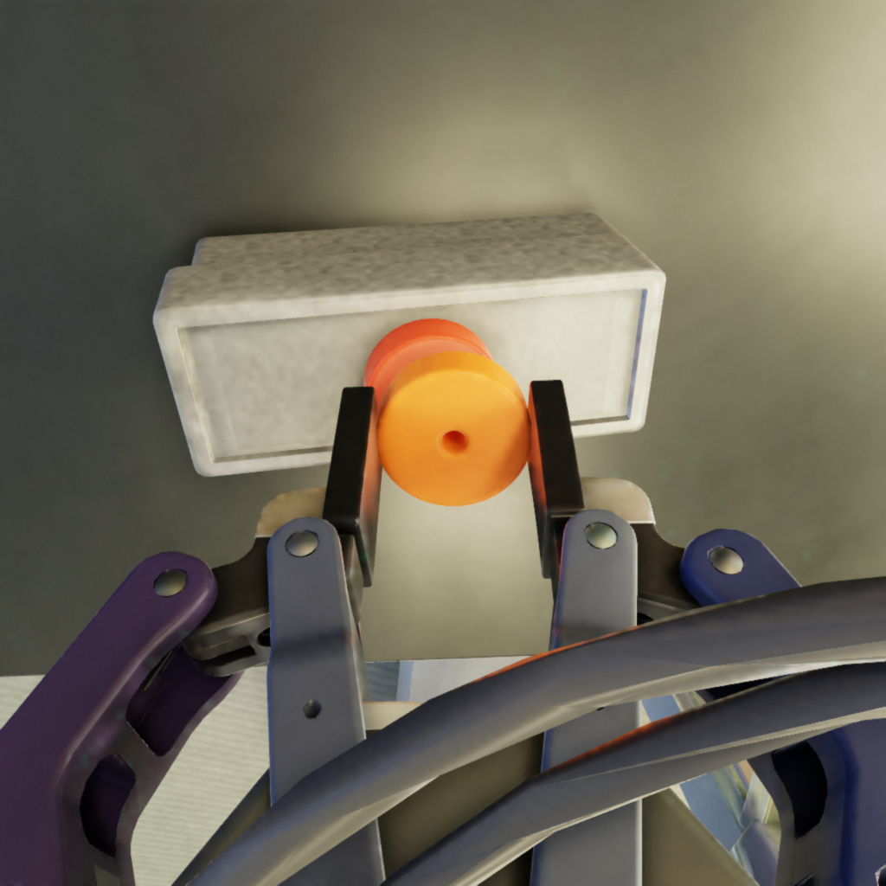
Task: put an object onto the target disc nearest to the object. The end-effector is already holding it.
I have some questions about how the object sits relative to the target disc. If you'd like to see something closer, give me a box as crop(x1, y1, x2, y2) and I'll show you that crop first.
crop(340, 280, 590, 530)
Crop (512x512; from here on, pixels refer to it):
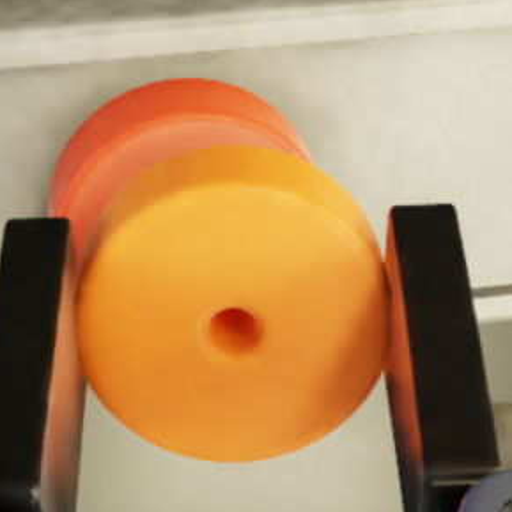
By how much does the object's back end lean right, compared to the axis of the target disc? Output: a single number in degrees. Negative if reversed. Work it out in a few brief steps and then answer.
Leading end at (231, 283)
10 mm back along its center line: (233, 326)
If it were straight, that would be at (246, 330)
The difference has a component of 11.9 px left
At about 9.44 px/mm, that's 11.9 / 9.44 = 1.3 mm
Its back end leans asin(1.3 / 10) = 7° that way, so its leading end points right
Answer: -7
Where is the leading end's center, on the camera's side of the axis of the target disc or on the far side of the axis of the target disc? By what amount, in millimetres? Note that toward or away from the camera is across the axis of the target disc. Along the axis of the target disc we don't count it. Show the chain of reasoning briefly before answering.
Leading end at (231, 283), target disc at (194, 244)
Gap along the axis ≈ 12.5 mm
Pushed straight on, it lands at (214, 231)
Its miss has a component of 7.2 px towards the camera
Scale that way ≈ 7.26 px/mm
Offset = 7.2 / 7.26 = 1.0 mm
Answer: Camera's side, 1.0 mm
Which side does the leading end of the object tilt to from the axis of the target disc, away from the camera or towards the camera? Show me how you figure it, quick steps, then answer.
Leading end at (231, 283)
10 mm back along its center line: (233, 326)
If it were straight, that would be at (246, 330)
The difference has a component of 7.3 px towards the camera
At about 7.86 px/mm, that's 7.3 / 7.86 = 0.9 mm
Its back end leans asin(0.9 / 10) = 5° that way, so its leading end points away from the camera
Answer: Away
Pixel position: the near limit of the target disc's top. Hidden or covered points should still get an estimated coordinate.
(155, 120)
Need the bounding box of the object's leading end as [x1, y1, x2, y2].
[81, 141, 383, 410]
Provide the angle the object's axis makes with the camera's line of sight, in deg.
27°
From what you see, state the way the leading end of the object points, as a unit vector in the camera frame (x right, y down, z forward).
[0.00, -0.49, 0.87]
